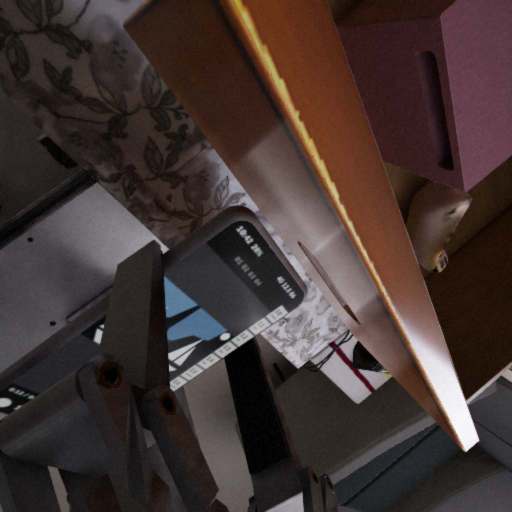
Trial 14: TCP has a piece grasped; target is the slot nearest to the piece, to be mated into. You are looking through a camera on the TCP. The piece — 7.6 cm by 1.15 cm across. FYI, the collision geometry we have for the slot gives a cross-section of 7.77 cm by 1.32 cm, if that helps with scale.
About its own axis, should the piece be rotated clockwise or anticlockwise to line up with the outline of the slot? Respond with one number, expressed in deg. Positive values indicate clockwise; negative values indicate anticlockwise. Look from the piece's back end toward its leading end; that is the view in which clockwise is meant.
0.9
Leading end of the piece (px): (282, 252)

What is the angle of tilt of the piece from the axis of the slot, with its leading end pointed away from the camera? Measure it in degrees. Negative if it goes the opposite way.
-3.7

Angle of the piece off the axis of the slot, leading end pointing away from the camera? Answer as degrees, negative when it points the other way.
-3.7
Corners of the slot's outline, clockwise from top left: (413, 50), (435, 50), (454, 172), (437, 166)
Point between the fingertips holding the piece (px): (194, 294)
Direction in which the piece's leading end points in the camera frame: [0.81, -0.58, -0.08]
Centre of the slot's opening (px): (436, 117)

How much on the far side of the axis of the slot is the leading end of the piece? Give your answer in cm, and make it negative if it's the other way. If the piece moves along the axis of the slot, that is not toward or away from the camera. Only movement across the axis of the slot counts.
-2.05
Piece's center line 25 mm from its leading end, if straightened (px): (245, 282)
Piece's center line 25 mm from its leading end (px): (243, 279)
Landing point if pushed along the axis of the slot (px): (461, 104)

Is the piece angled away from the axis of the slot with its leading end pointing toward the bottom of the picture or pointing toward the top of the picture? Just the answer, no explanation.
Down
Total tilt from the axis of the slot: 5.8°
